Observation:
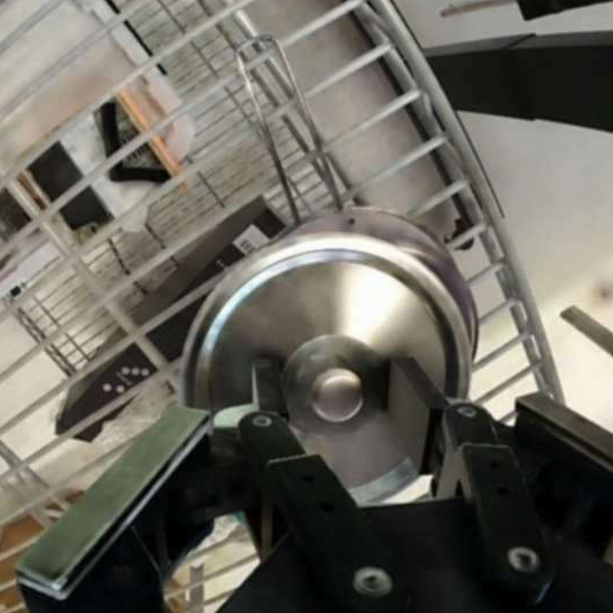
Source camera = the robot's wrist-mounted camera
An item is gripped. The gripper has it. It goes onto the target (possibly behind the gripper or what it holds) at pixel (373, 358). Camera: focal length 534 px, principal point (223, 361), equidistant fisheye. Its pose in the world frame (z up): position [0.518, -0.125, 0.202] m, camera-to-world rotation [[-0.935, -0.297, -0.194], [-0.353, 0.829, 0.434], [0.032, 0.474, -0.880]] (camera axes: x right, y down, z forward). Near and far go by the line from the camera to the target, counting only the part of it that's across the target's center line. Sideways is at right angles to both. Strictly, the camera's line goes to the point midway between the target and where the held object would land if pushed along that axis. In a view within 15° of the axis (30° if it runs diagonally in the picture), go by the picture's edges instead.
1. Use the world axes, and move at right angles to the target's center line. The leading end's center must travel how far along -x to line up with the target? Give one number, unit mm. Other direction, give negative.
16
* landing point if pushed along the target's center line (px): (323, 365)
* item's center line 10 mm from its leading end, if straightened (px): (337, 400)
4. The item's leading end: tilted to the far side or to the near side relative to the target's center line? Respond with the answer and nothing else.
far side
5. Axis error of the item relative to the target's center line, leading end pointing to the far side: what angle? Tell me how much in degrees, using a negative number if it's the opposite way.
12
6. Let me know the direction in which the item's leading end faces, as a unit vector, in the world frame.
[-0.12, 0.19, -0.97]
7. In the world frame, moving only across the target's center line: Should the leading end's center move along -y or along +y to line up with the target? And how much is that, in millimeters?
9 mm -y
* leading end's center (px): (331, 384)
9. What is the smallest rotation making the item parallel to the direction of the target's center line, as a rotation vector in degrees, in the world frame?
[-11, -7, 0]
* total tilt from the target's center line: 13 degrees
